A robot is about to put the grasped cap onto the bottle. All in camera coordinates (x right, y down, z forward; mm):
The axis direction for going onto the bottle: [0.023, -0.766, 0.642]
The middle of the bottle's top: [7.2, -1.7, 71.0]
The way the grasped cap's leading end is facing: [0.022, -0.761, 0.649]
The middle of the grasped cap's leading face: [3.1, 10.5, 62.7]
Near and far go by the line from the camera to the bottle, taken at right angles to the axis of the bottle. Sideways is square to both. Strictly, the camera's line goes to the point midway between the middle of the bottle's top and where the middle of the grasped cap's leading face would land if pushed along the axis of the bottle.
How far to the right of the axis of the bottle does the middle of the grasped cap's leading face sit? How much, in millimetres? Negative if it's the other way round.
-3.8
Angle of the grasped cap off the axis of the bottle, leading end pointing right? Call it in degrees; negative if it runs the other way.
-0.1
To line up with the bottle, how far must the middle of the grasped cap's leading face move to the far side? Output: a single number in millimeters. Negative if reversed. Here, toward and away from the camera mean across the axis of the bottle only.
-1.2
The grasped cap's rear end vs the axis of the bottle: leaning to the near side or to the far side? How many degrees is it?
near side, 0.5 degrees
